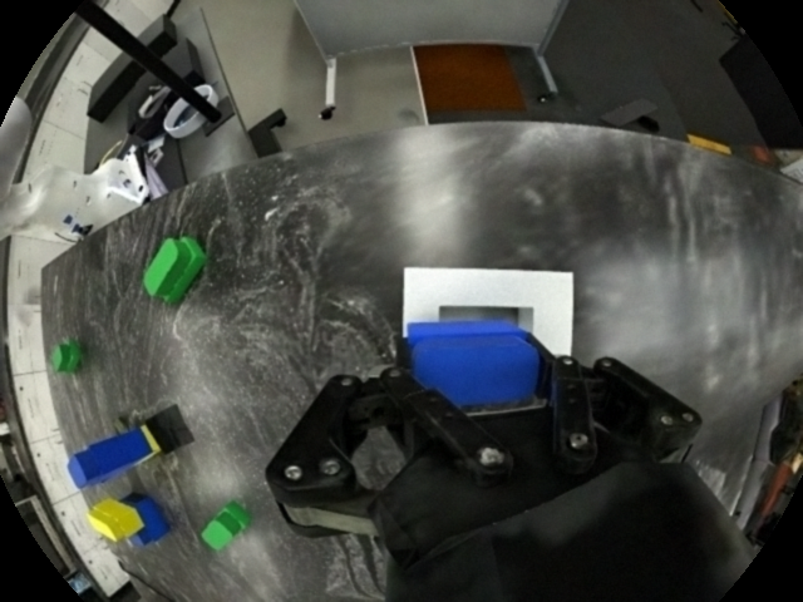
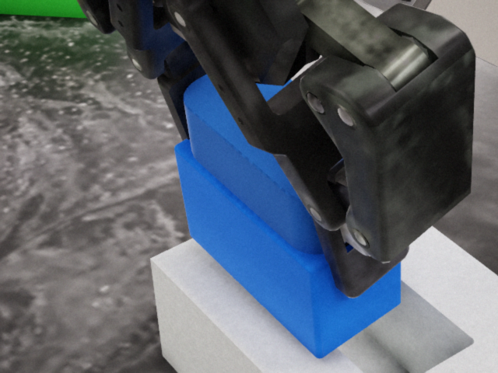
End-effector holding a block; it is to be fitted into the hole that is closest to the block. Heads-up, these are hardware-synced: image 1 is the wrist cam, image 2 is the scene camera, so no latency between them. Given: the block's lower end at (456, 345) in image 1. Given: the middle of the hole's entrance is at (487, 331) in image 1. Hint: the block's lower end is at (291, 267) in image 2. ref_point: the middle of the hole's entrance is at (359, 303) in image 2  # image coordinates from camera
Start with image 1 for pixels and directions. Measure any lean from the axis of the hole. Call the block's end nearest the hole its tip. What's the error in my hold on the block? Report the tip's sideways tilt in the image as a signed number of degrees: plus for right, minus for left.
-5°
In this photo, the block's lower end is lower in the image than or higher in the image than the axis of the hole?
Lower
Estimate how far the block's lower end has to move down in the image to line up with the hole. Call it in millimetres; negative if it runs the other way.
-8.8
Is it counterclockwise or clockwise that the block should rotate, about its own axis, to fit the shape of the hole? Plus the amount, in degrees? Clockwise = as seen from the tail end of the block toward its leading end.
Clockwise, 2°
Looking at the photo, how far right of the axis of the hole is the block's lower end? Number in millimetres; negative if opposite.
-20.6
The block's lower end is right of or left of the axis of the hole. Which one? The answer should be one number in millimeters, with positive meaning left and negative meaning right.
20.6
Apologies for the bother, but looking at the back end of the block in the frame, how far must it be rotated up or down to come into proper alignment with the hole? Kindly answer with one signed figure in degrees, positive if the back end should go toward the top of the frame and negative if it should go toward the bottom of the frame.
+7°
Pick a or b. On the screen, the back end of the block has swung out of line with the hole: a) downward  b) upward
a
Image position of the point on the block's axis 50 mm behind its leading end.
(475, 370)
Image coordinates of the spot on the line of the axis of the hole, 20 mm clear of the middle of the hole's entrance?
(493, 333)
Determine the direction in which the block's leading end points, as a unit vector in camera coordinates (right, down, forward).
[0.00, -0.10, 1.00]
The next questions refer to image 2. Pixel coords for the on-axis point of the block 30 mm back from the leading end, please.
(285, 198)
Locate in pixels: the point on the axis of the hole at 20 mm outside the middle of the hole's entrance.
(359, 251)
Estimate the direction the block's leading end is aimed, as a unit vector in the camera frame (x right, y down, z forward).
[0.09, 0.69, 0.72]
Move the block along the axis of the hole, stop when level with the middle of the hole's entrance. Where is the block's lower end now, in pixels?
(292, 279)
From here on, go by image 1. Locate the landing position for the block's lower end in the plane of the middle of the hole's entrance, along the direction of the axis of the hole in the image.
(456, 344)
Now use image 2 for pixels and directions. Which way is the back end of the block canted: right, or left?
It's canted left.
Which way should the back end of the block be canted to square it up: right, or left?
It should be canted right.
